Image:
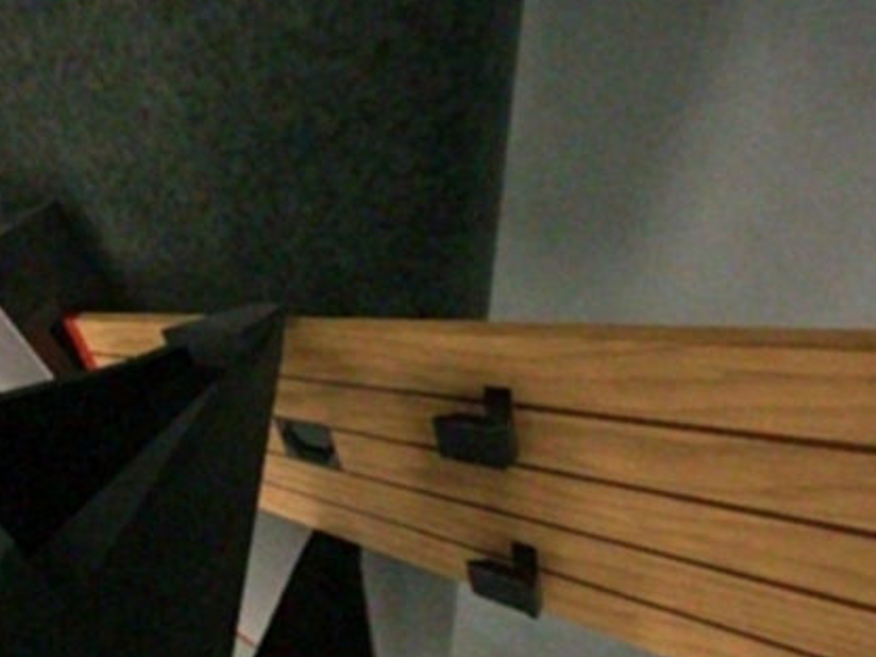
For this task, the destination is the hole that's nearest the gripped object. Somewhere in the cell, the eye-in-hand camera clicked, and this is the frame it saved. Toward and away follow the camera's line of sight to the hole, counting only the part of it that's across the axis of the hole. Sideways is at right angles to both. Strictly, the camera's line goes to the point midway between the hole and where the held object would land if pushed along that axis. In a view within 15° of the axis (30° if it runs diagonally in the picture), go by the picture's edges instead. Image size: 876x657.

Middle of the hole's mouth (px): (104, 391)
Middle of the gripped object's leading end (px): (107, 391)
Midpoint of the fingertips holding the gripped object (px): (312, 426)
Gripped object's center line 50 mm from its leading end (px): (201, 412)
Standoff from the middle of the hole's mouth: 4.0 mm
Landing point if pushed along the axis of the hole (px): (101, 390)
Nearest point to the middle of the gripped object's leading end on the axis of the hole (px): (110, 393)
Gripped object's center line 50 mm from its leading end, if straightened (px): (201, 416)

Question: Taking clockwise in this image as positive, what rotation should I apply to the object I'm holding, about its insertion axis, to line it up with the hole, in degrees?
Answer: -8°

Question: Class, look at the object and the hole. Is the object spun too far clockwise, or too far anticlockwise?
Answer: clockwise

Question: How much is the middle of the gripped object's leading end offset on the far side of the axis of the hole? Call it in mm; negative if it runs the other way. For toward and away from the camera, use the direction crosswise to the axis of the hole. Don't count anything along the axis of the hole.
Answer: -1.6
